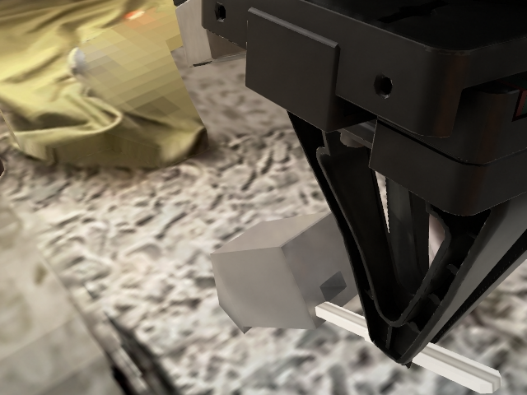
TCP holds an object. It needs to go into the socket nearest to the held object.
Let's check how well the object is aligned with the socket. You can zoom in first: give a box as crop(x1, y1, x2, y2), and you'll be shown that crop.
crop(260, 260, 390, 390)
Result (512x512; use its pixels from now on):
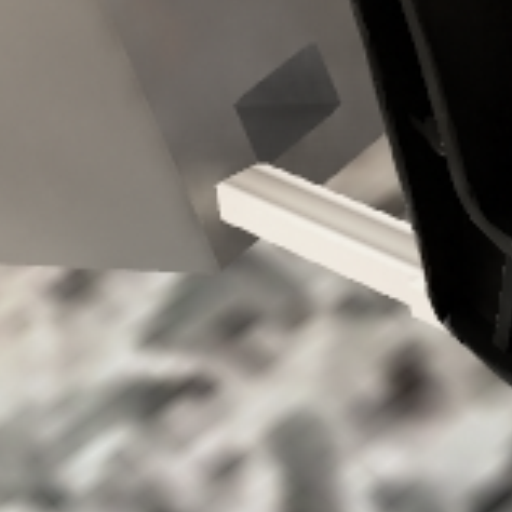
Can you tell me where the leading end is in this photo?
[238, 189]
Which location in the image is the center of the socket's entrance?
[288, 104]
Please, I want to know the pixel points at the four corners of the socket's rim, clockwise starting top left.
[232, 102], [314, 39], [342, 105], [262, 170]
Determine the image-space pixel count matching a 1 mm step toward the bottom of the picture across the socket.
11.6
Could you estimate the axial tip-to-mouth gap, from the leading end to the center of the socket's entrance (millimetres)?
1.9 mm
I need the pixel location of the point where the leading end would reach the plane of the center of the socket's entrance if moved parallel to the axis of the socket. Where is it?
[222, 188]
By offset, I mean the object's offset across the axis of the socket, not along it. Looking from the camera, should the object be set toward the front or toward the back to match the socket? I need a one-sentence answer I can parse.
It should be set toward the back.
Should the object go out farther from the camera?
Yes
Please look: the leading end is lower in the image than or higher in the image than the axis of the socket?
lower
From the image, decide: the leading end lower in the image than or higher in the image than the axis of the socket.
lower
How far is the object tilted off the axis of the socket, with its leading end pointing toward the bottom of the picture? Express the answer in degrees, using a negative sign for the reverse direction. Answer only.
-16.1
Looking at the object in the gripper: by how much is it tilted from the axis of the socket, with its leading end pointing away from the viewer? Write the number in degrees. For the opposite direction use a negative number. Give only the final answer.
1.0
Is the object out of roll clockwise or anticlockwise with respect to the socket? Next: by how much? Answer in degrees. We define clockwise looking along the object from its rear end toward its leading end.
clockwise, 7.1°
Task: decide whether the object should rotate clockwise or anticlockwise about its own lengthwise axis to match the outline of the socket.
anticlockwise
